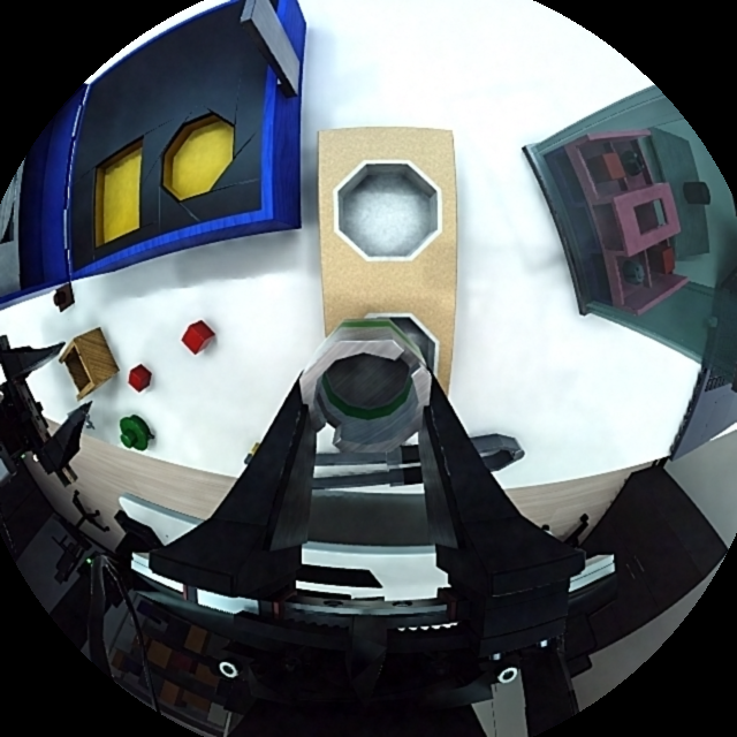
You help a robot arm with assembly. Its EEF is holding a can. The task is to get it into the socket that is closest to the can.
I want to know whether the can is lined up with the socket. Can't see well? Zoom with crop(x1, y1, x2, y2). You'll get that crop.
crop(250, 220, 490, 460)
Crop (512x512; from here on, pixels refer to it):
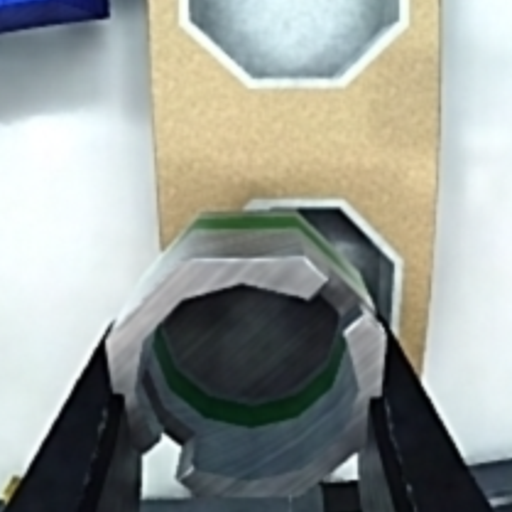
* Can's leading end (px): (251, 314)
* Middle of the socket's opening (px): (298, 302)
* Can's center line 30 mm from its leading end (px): (245, 391)
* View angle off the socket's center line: 21°
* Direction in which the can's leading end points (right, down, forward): [0.02, -0.39, 0.92]
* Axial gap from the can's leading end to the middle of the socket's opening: 18 mm
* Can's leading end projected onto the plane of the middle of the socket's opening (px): (253, 283)
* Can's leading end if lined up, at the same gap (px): (301, 335)

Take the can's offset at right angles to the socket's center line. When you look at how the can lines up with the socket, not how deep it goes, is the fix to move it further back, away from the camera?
Yes

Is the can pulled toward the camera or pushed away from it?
pulled
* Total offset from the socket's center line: 11 mm
